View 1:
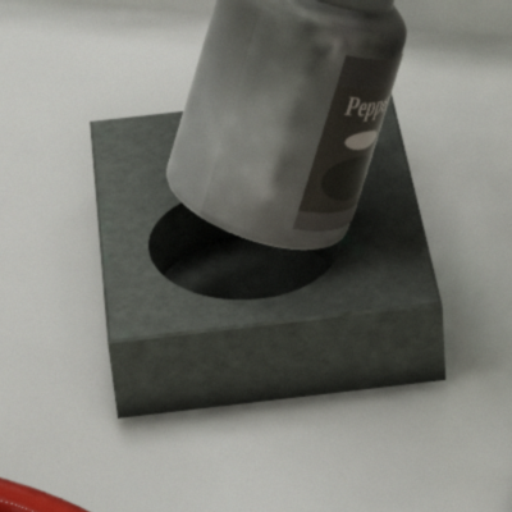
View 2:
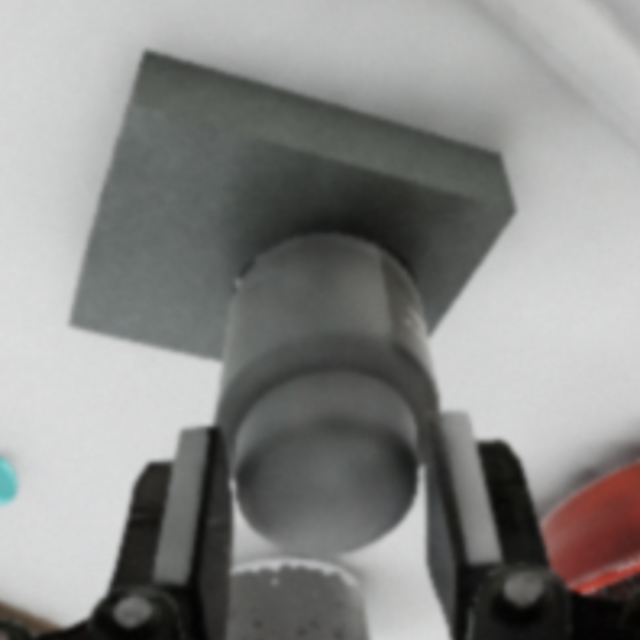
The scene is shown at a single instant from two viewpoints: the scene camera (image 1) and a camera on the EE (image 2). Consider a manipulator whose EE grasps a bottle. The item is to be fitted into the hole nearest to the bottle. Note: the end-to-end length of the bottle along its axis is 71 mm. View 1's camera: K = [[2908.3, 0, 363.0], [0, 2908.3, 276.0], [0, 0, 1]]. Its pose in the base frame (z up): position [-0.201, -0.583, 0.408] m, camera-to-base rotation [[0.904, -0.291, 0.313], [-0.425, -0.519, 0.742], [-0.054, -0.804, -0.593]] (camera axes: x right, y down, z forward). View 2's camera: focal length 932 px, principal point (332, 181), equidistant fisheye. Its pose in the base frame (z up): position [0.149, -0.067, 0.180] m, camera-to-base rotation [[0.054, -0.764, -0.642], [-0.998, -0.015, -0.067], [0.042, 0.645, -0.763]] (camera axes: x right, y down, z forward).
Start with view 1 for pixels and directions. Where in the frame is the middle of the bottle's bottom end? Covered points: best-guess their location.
(254, 207)

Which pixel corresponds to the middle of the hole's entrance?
(245, 241)

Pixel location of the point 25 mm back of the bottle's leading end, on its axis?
(287, 107)

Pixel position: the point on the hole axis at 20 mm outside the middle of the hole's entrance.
(238, 168)

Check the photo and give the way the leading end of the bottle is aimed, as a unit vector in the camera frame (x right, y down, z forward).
[-0.30, 0.88, 0.38]

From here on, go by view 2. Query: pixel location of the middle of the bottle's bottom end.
(324, 314)

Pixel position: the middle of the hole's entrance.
(325, 298)

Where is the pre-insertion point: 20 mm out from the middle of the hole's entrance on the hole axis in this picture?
(328, 363)

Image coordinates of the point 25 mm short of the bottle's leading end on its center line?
(325, 362)

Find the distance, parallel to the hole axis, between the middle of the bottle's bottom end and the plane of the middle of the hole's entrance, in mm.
7.9 mm

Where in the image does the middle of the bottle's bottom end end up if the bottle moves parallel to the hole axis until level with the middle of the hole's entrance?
(323, 289)

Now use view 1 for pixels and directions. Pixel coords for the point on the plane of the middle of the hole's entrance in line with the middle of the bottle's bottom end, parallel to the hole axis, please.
(257, 236)

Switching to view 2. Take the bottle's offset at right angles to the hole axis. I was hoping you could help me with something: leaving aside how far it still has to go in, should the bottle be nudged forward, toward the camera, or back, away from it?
back

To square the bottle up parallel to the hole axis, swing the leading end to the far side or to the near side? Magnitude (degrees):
near side, 24 degrees

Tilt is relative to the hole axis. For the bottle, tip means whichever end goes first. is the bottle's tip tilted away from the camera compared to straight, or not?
yes
